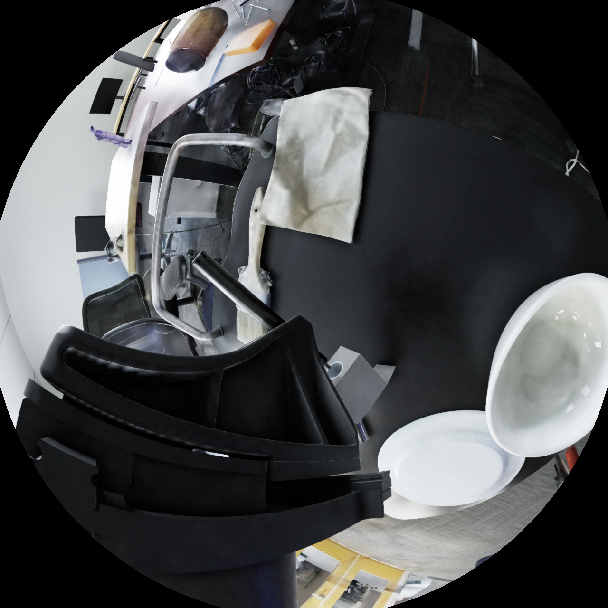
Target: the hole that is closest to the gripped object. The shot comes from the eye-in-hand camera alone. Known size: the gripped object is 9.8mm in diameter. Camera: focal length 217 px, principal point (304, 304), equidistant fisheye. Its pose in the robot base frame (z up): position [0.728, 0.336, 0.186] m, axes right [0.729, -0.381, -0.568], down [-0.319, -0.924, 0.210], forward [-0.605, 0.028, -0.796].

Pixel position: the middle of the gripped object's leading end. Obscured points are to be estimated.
(330, 368)
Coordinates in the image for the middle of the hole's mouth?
(334, 370)
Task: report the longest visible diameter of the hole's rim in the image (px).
18 px
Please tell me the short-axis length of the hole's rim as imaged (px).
12 px
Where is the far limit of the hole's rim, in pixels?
(330, 366)
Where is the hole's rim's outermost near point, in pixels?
(338, 374)
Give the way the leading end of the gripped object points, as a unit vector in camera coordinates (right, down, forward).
[0.63, 0.61, 0.47]
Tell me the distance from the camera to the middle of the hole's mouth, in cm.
15.6 cm
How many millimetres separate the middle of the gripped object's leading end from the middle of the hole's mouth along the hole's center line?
7 mm
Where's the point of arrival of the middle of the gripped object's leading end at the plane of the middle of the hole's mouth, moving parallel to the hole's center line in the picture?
(336, 373)
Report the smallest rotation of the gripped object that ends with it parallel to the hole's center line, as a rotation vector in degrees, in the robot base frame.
[-5, -1, 1]
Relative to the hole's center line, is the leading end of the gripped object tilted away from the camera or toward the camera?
Away
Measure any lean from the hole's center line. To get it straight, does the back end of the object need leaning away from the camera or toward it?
Away from the camera
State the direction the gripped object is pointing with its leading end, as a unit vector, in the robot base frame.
[-0.02, -0.79, -0.61]
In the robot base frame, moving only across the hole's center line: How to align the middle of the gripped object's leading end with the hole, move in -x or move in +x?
-x
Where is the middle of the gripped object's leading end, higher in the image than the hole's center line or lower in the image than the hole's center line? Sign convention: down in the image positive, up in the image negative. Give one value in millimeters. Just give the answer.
1
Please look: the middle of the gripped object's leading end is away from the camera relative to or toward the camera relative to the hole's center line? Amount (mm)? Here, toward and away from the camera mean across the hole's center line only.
Toward, 4 mm
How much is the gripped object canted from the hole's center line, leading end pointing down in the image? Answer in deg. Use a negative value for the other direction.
-3
